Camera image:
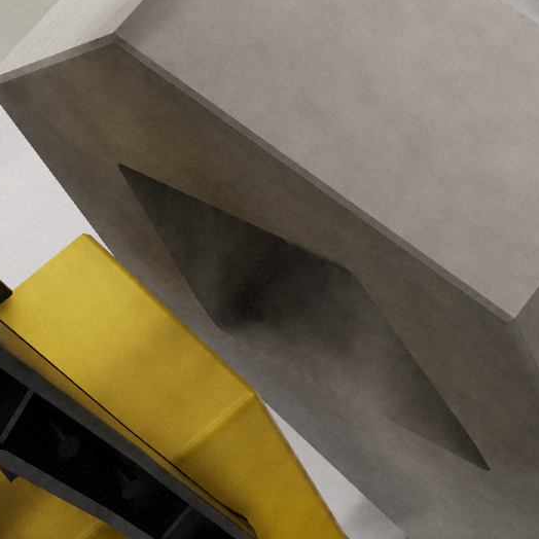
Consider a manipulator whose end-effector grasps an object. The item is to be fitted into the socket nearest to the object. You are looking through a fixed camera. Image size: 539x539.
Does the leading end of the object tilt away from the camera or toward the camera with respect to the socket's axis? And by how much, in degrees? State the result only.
toward, 5 deg
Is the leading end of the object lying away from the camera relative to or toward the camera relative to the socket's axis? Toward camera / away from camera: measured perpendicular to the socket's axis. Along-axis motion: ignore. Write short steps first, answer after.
Leading end at [225, 396], socket at [289, 310]
Gap along the axis ≈ 13.8 mm
Pushed straight in, it lands at [285, 322]
Its miss has a component of 12.0 px away from the camera
Scale that way ≈ 1.88 px/mm
Offset = 12.0 / 1.88 = 6.4 mm
Final answer: away
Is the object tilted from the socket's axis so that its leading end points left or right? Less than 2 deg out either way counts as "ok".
right
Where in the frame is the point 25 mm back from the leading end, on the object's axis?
[87, 514]
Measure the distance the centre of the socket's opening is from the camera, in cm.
23.9 cm
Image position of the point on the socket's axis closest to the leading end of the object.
[228, 386]
